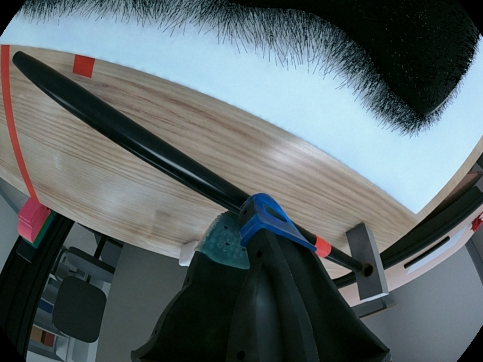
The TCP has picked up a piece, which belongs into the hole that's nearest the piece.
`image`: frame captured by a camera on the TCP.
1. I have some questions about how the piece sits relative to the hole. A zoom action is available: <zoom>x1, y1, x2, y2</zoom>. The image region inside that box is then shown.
<zoom>320, 210, 420, 310</zoom>
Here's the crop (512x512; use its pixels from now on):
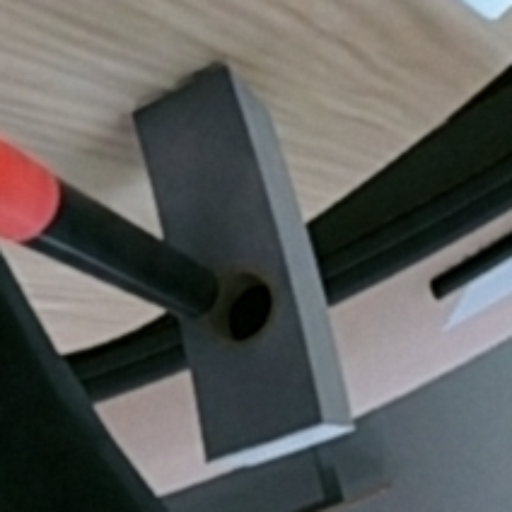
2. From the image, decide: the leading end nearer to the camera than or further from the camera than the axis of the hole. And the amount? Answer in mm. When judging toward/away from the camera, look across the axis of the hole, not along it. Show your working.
Leading end at [195, 293], hole at [239, 306]
Gap along the axis ≈ 4.2 mm
Pushed straight in, it lands at [201, 295]
Its miss has a component of 38.5 px further from the camera
Scale that way ≈ 4.25 px/mm
Offset = 38.5 / 4.25 = 9.1 mm
=> 9.1 mm further
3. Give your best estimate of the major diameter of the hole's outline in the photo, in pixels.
73
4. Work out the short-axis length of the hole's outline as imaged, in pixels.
61
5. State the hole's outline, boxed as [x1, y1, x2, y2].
[207, 272, 272, 341]
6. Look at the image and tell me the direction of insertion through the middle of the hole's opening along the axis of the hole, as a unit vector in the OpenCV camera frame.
[0.76, 0.48, 0.44]
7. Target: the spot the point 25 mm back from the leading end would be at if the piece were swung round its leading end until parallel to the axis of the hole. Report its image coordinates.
[154, 272]
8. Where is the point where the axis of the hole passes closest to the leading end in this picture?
[234, 304]
